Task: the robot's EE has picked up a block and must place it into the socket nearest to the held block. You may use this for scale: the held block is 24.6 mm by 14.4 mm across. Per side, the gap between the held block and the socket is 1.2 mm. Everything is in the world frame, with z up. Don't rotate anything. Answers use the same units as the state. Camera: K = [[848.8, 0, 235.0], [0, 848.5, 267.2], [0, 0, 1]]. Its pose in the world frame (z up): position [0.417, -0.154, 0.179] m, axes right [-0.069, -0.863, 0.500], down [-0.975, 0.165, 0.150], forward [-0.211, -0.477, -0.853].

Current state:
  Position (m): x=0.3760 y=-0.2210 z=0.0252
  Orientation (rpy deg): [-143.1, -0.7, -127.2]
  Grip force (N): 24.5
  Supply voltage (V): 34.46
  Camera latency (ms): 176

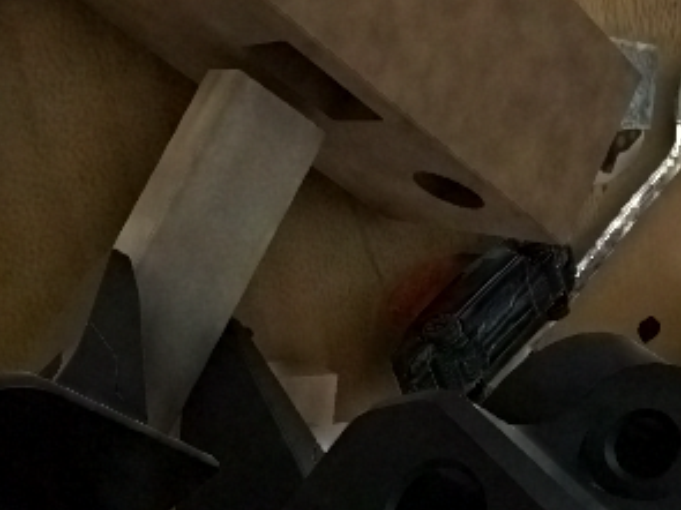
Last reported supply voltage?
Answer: 34.46 V
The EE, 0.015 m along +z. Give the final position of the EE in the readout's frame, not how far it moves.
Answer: x=0.3760 y=-0.2210 z=0.0402
